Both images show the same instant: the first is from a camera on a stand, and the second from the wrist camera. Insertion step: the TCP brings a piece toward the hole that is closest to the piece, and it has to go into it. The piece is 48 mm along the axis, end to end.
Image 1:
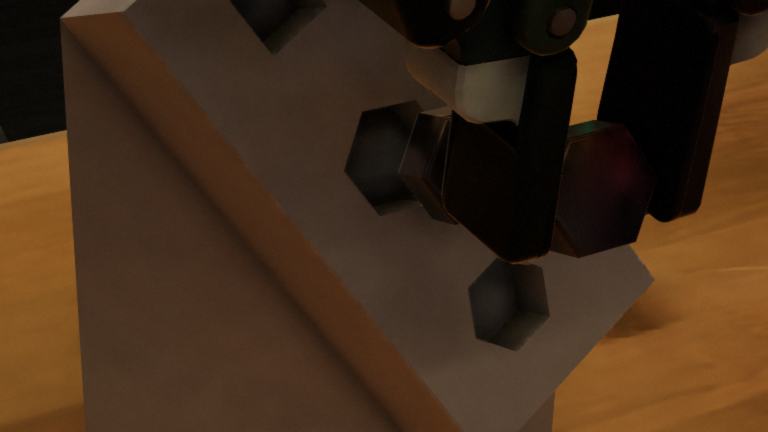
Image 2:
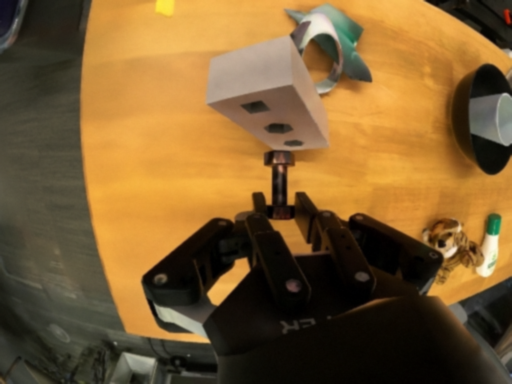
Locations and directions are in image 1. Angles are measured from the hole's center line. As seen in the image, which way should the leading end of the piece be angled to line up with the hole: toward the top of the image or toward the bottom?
bottom

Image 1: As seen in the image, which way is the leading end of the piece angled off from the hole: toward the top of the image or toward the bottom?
top

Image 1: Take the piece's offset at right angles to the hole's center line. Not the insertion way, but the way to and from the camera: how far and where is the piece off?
0.6 mm too far from the camera

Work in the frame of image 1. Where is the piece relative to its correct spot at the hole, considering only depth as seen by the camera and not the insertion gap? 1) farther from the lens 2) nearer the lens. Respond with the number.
1

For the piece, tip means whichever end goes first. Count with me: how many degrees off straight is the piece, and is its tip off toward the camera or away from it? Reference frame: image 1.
2 degrees, toward the camera.

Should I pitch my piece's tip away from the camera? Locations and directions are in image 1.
Yes.

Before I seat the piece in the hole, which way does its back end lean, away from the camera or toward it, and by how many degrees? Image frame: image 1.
Away from the camera, by 2 degrees.
